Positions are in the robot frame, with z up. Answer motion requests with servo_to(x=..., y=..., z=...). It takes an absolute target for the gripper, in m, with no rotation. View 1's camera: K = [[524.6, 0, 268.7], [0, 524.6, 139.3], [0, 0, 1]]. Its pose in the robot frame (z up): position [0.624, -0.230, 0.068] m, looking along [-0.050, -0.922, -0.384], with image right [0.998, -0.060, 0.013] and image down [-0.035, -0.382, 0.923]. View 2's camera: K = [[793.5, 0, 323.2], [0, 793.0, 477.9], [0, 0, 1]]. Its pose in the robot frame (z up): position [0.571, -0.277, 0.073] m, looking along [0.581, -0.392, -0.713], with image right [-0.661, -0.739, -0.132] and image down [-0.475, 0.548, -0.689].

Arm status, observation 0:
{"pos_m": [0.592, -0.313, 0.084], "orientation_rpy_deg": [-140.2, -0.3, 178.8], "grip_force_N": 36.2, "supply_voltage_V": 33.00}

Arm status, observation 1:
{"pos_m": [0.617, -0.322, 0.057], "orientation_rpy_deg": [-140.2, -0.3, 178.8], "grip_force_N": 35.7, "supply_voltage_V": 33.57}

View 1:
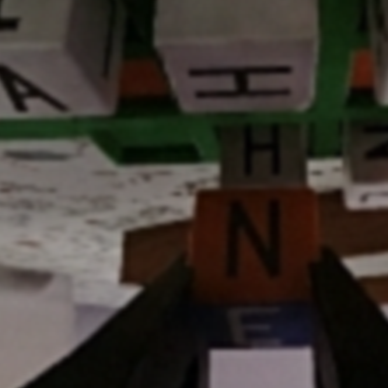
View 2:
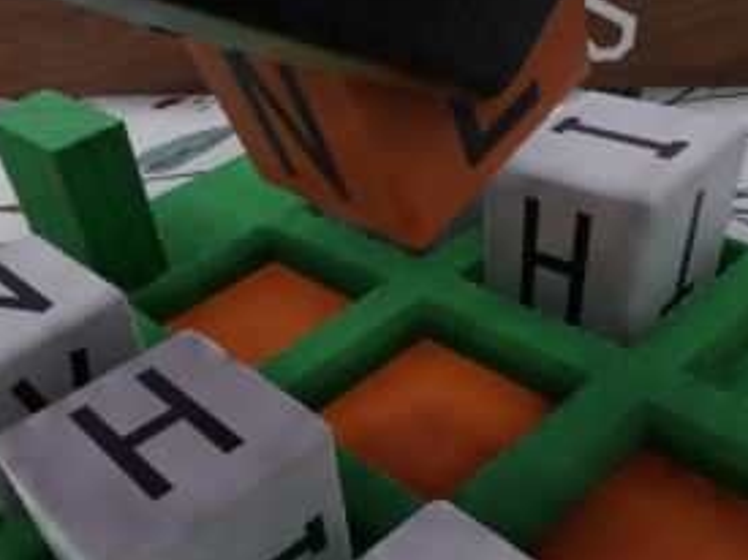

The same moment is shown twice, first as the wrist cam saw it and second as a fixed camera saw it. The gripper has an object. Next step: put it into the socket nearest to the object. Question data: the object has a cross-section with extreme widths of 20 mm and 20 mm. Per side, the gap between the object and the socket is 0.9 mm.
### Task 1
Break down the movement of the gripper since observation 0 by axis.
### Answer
[0.025, -0.009, -0.027]
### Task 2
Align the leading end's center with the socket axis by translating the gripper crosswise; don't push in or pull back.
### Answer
servo_to(x=0.617, y=-0.322, z=0.057)
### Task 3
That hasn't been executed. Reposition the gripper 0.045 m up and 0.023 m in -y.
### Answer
servo_to(x=0.617, y=-0.345, z=0.102)
